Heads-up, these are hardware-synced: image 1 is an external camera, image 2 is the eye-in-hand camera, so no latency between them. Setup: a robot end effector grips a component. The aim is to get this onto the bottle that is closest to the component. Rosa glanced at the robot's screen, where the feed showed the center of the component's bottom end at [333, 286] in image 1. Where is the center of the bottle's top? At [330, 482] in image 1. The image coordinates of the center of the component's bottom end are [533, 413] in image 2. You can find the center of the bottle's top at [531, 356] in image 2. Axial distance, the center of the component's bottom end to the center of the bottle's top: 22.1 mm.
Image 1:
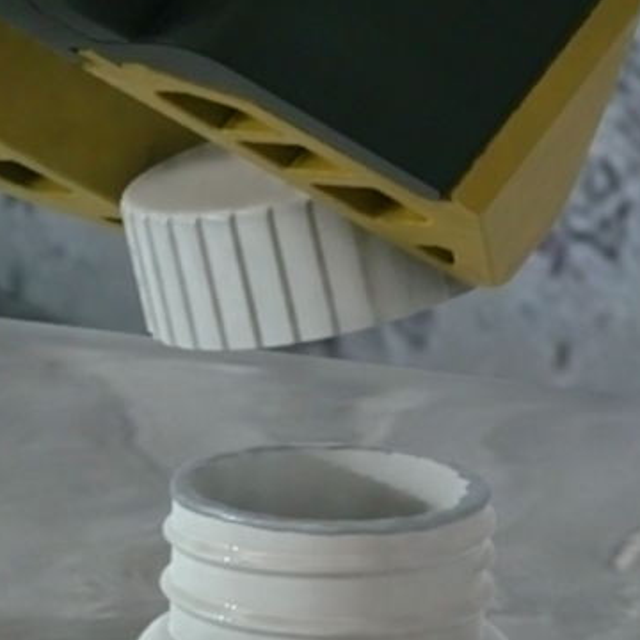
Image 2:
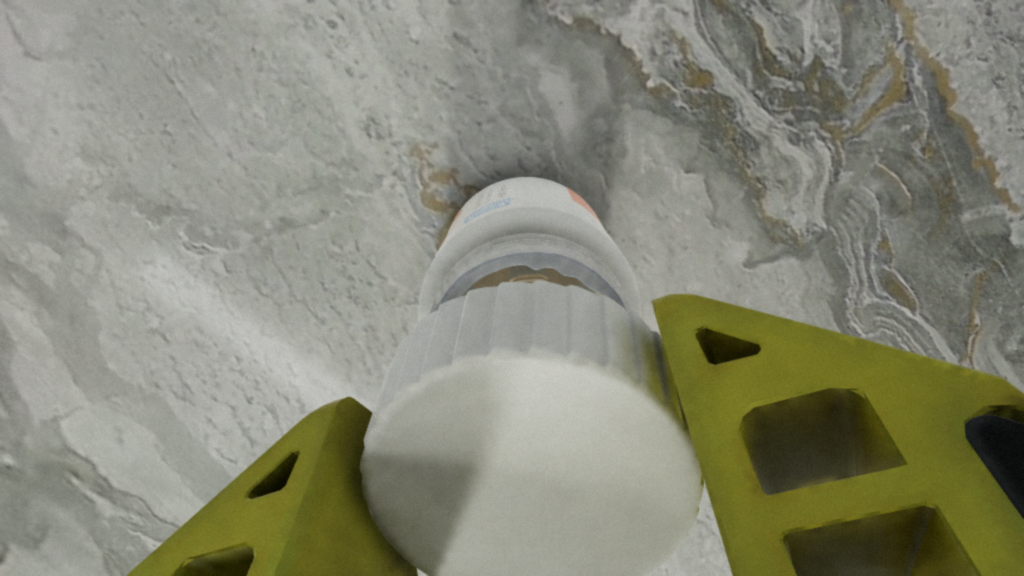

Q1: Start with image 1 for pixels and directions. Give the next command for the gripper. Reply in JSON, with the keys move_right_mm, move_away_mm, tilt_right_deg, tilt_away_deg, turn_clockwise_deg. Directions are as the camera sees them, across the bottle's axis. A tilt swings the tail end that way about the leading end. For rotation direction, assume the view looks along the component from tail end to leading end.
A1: {"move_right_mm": 0.2, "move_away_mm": 0.0, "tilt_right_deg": 14, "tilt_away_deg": 2, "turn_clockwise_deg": 0}
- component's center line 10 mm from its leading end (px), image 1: [313, 199]
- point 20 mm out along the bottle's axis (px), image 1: [335, 305]
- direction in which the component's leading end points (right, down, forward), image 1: [0.22, 0.94, 0.25]
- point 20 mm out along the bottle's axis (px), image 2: [534, 406]
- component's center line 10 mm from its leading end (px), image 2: [530, 464]
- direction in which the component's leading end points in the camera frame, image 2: [0.06, -0.48, 0.88]
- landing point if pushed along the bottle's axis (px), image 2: [530, 357]
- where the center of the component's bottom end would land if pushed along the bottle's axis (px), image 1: [328, 482]
